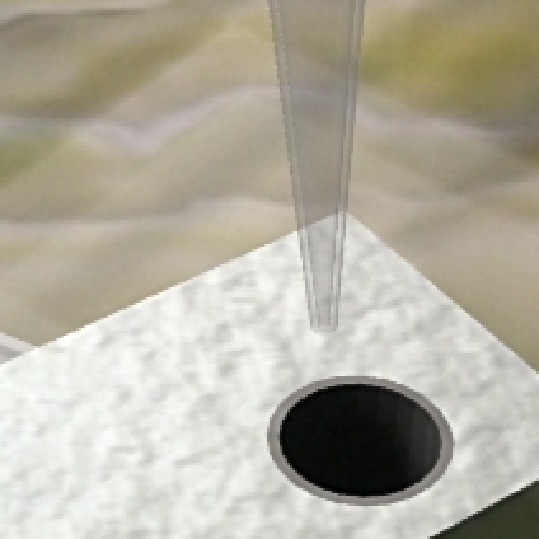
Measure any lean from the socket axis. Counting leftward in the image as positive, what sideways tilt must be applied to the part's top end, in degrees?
-4°
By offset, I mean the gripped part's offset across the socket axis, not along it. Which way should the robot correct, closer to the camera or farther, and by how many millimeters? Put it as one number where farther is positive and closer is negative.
-1.9 mm
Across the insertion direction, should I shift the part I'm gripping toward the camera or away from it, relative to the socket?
I should shift it toward the camera.
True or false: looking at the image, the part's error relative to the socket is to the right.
False
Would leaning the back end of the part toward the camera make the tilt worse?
No
